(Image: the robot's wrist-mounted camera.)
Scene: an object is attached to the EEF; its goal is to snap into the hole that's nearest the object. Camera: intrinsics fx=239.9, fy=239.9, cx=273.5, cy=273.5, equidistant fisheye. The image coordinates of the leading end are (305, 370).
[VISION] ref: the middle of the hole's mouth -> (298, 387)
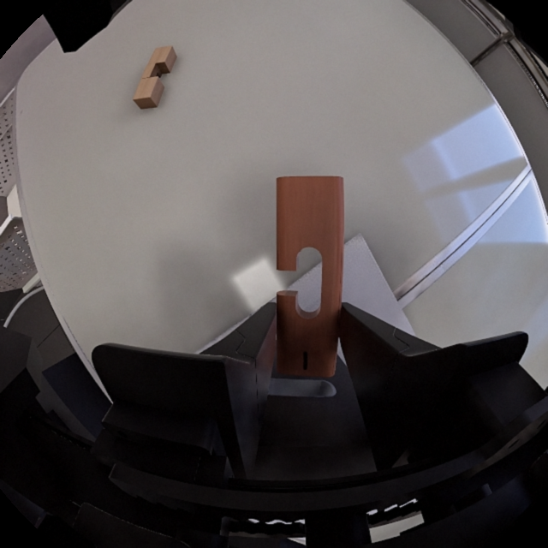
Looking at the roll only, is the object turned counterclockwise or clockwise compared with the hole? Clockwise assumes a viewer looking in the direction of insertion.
clockwise
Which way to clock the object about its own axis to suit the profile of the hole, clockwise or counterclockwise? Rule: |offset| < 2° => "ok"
counterclockwise
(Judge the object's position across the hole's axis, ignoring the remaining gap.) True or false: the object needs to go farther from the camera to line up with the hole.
False
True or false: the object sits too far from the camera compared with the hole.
True
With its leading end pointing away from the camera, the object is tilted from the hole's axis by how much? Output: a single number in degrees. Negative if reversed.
6.0
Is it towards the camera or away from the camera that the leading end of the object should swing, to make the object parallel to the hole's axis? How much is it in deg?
6.0° towards
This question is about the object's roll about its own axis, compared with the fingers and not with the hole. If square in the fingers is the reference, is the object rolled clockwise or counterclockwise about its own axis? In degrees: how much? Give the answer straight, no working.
10.6° clockwise
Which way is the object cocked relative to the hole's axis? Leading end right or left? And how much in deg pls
5.2° right
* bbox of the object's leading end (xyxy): [276, 364, 334, 377]
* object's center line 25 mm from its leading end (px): (307, 324)
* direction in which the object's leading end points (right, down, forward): [0.00, 0.99, 0.16]
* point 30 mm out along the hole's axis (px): (307, 331)
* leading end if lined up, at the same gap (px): (301, 372)
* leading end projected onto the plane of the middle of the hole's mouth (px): (302, 385)
